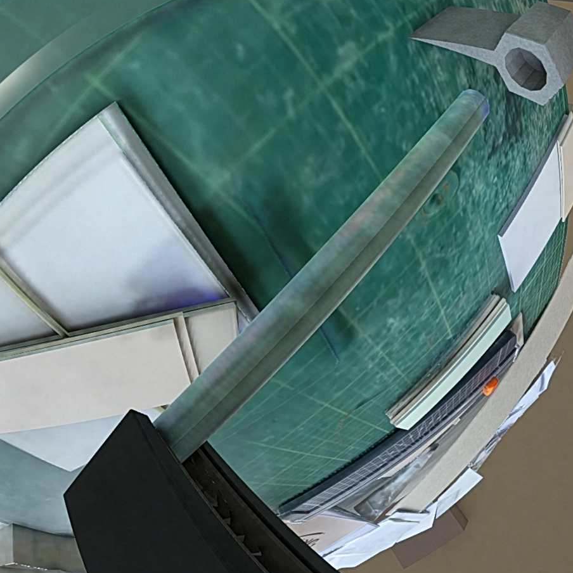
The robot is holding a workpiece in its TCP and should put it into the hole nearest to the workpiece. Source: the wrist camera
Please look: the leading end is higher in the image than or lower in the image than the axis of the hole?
higher
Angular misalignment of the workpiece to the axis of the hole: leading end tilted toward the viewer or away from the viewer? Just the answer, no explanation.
away
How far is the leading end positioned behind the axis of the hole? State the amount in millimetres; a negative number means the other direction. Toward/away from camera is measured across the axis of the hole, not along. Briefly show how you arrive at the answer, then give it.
Leading end at [475, 102], hole at [525, 69]
Gap along the axis ≈ 25.0 mm
Pushed straight in, it lands at [509, 65]
Its miss has a component of 8.3 px away from the viewer
Scale that way ≈ 2.14 px/mm
Offset = 8.3 / 2.14 = 3.9 mm
Answer: 3.9
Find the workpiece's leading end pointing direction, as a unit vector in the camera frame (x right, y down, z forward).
[0.69, -0.72, 0.08]
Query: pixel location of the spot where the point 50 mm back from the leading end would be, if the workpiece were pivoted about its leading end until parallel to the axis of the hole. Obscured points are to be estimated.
[364, 217]
